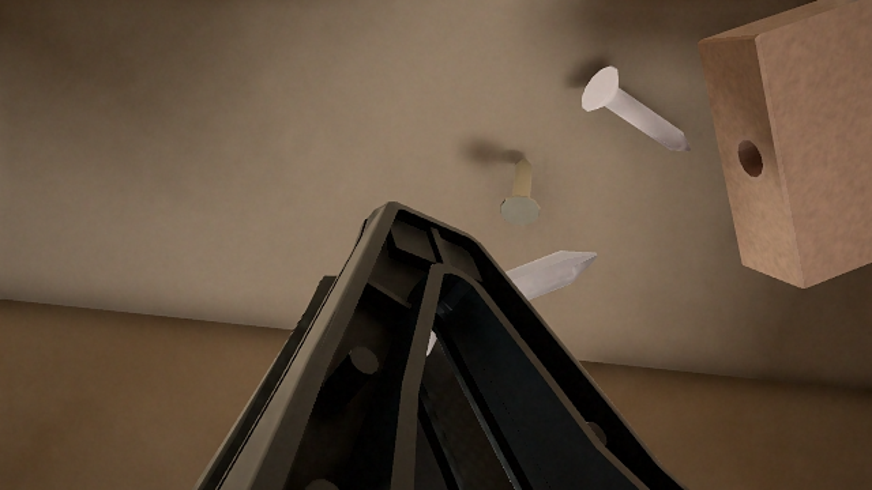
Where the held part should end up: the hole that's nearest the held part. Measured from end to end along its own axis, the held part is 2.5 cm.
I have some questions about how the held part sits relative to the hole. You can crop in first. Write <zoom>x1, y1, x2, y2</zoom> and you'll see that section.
<zoom>450, 80, 810, 440</zoom>
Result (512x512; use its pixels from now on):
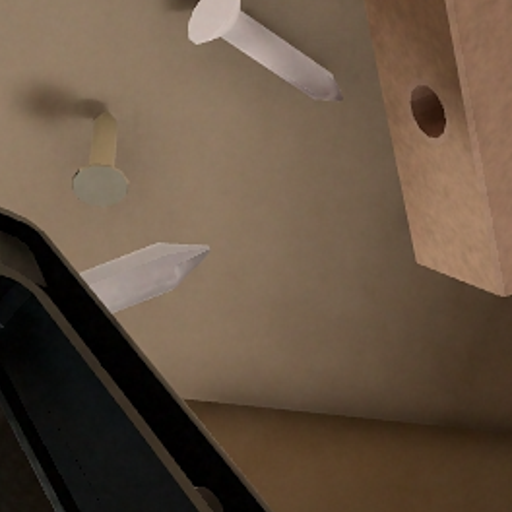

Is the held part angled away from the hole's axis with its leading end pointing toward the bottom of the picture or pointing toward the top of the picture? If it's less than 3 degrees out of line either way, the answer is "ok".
ok

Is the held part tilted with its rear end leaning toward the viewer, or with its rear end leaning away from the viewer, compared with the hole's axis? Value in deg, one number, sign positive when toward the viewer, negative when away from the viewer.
-1

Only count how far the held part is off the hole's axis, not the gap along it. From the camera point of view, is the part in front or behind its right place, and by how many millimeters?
Behind, 2 mm

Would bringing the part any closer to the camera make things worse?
No

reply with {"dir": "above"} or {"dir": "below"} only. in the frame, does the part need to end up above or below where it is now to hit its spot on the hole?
{"dir": "above"}

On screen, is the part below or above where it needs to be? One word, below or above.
below
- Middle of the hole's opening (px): [427, 111]
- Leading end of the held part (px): [208, 249]
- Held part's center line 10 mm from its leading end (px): [106, 289]
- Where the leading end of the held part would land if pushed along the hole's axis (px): [433, 165]
